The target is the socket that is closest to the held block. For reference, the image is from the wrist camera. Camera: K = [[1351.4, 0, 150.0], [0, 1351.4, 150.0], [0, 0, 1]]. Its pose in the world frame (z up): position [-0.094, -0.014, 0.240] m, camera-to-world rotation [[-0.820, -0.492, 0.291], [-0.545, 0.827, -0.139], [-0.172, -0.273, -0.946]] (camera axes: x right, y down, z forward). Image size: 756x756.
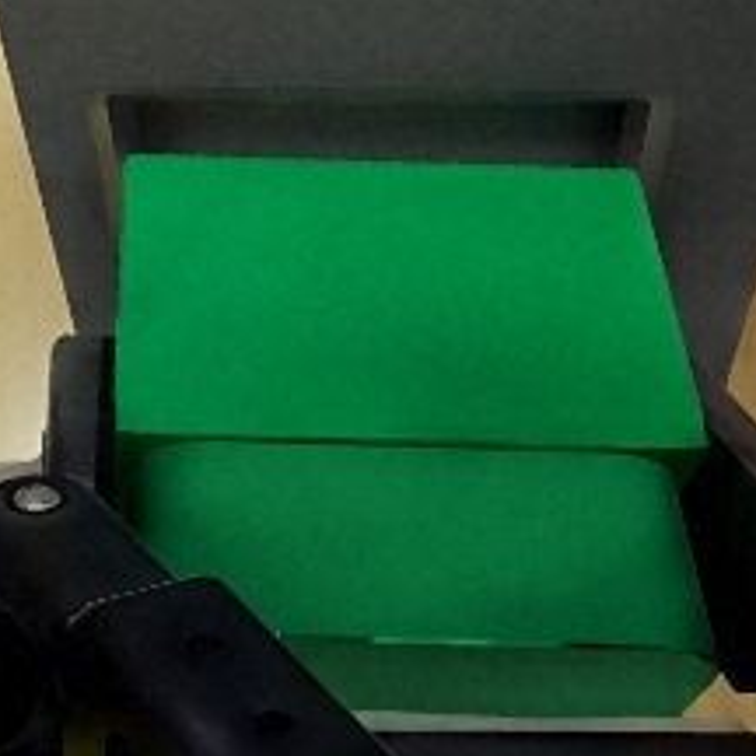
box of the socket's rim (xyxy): [104, 94, 652, 288]
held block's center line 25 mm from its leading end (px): (380, 406)
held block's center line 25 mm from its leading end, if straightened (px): (357, 396)
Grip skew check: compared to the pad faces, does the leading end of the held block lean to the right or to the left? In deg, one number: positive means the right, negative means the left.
+1
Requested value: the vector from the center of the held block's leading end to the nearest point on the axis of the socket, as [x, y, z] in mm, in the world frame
[-0.3, -0.3, 0.3]
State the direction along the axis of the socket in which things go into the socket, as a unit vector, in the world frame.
[0.44, -0.76, -0.49]
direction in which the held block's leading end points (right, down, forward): [0.02, -0.76, 0.64]
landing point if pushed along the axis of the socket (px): (365, 196)
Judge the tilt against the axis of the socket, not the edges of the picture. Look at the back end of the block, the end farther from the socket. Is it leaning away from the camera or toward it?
Away
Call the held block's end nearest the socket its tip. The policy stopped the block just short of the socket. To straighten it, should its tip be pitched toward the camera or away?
Its tip should be pitched away from the camera.
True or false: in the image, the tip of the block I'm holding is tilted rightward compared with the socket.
False
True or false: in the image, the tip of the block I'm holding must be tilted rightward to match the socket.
True
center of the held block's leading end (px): (364, 236)
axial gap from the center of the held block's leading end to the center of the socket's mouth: 7 mm
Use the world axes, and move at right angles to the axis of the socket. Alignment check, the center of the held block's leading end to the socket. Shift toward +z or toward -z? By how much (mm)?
0 mm
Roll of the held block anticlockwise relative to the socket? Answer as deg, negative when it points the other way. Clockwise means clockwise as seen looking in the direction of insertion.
-8
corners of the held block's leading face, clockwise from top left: (124, 152), (639, 168), (573, 309), (123, 296)
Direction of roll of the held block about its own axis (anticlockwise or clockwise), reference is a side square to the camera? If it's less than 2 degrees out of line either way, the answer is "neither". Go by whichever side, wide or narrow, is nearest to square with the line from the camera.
clockwise
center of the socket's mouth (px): (368, 195)
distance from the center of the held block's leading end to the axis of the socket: 1 mm
